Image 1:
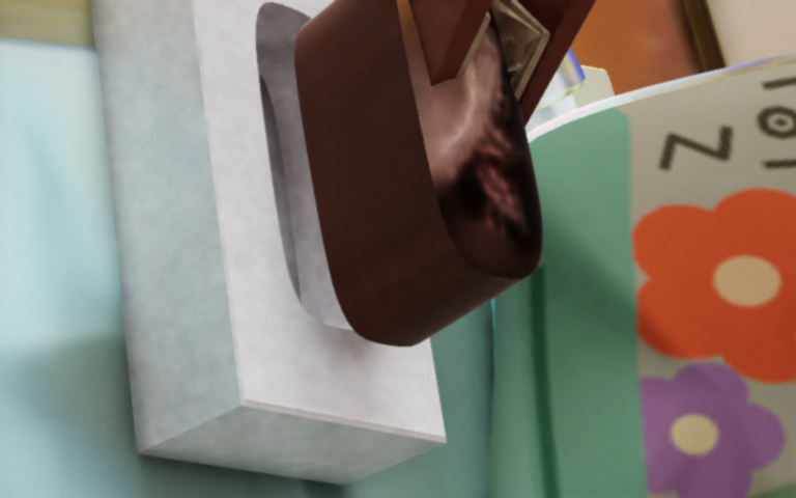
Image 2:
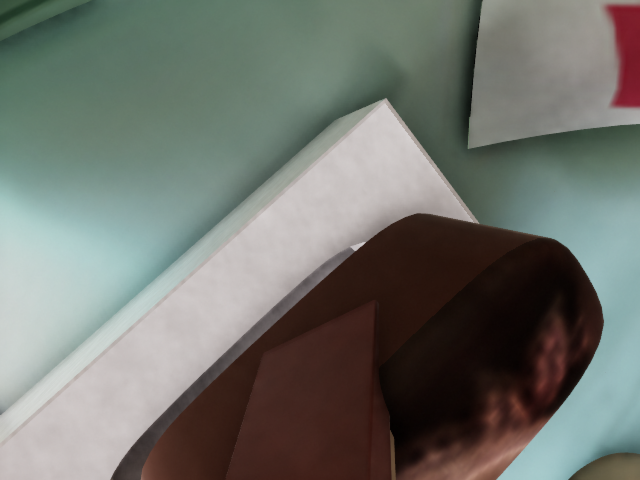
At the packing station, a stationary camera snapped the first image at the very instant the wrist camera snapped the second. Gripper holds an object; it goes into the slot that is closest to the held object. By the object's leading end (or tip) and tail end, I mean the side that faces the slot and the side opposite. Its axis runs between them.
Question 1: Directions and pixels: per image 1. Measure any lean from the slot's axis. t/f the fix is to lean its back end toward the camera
false
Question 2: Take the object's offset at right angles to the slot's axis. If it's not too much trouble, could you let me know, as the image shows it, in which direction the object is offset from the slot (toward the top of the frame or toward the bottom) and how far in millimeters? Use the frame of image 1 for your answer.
Toward the bottom of the frame, 8.7 mm
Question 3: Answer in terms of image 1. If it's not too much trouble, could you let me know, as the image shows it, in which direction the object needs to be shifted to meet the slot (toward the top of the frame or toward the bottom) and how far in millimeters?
Toward the top of the frame, 8.7 mm
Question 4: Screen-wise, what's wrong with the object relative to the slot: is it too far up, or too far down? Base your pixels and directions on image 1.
It's too far down on the screen.
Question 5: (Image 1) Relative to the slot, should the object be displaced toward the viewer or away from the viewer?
Away from the viewer
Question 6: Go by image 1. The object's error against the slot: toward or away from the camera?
Toward
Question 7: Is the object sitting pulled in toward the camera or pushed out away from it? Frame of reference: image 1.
Pulled in toward the camera, 3.4 mm.
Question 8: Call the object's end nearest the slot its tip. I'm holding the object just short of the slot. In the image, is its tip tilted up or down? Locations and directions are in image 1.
Down
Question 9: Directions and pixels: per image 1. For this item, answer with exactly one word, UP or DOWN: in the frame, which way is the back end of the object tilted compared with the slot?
UP
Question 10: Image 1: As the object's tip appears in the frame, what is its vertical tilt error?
Tip tilted down
